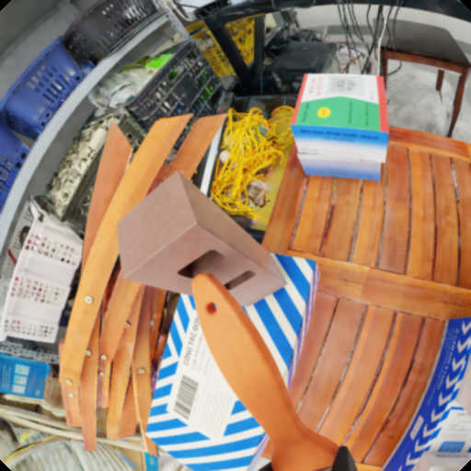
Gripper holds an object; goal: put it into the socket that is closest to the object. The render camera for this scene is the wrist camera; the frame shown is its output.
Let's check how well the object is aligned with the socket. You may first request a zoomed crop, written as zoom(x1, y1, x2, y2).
zoom(120, 220, 310, 410)
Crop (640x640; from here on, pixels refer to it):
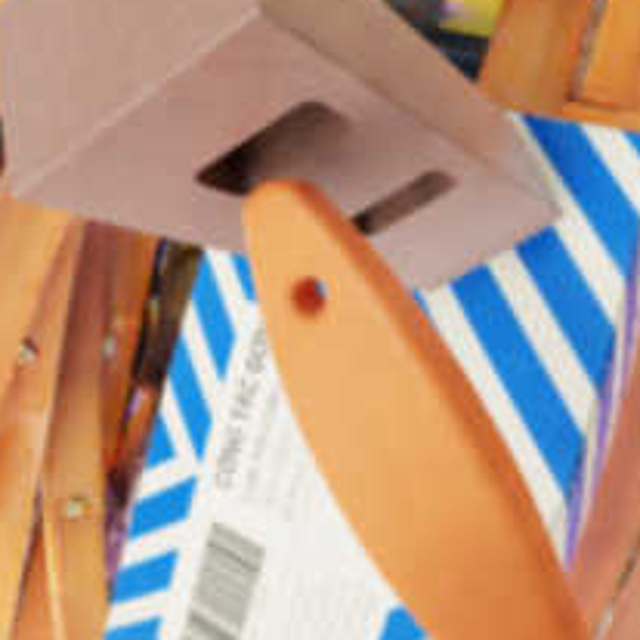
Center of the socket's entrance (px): (274, 152)
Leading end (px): (270, 183)
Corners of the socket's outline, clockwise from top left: (186, 179), (310, 96), (361, 125), (245, 199)
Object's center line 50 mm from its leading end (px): (447, 523)
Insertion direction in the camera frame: [-0.38, -0.76, 0.52]
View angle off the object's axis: 78°
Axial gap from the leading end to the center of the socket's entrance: 3 mm
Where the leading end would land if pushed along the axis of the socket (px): (264, 166)
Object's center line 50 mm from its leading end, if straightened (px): (420, 555)
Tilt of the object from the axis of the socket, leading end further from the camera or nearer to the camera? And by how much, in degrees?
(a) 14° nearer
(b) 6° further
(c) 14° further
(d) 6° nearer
a
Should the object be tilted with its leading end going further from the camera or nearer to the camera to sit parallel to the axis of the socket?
Further
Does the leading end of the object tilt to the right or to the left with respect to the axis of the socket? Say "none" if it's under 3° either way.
Left
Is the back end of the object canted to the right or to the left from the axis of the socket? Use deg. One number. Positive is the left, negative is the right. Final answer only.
-5
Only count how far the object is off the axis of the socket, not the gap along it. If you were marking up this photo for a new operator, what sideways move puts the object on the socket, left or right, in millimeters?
Right, 2 mm
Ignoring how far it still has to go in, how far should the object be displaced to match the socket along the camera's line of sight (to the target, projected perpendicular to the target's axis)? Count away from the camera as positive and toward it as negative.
-3 mm
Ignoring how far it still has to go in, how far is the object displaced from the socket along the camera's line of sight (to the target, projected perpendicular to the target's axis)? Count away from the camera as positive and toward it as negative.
+3 mm
